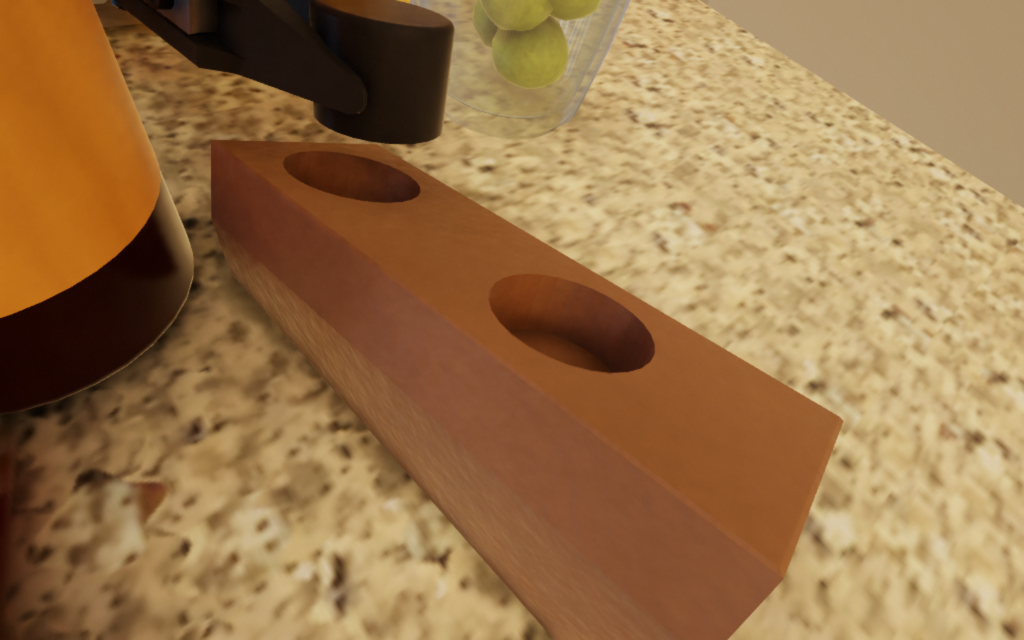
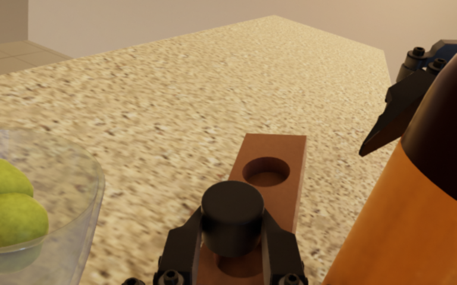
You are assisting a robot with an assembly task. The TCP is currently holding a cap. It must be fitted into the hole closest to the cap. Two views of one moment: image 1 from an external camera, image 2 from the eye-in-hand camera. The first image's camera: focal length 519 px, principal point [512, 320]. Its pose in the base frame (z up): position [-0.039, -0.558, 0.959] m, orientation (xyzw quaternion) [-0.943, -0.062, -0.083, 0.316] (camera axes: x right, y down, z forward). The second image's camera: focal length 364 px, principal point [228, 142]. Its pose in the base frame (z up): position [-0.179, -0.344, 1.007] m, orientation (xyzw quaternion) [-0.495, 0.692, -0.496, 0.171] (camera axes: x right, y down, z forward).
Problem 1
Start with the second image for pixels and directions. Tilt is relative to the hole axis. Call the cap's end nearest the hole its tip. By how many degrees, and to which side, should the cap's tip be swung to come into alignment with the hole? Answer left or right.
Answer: 9 degrees, right
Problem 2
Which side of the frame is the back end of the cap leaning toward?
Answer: Right
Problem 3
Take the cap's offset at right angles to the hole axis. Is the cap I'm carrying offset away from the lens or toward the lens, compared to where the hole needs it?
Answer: It's offset away from the lens.
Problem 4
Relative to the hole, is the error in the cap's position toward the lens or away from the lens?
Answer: Away from the lens
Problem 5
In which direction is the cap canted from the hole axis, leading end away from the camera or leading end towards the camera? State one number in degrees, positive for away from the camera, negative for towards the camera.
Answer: 2
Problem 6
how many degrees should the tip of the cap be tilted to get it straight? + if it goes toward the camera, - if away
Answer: +2°
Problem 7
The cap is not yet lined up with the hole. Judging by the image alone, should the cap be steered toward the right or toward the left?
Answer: Toward the right
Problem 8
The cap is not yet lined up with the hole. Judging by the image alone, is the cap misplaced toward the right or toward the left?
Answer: Toward the left
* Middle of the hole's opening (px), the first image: [354, 175]
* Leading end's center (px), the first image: [379, 119]
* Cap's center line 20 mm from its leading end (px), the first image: [384, 28]
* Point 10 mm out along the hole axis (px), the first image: [360, 135]
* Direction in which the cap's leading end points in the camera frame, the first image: [-0.20, 0.77, 0.61]
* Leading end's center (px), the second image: [231, 233]
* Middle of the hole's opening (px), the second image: [243, 251]
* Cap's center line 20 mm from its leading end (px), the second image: [232, 205]
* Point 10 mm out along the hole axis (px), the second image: [241, 239]
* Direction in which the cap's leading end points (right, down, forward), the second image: [-0.03, 0.82, 0.57]
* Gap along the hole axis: 14.1 mm
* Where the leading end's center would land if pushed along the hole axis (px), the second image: [234, 250]
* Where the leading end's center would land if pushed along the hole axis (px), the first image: [371, 174]
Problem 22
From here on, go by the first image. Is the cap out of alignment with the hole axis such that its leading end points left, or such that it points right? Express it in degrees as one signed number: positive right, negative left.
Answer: 6
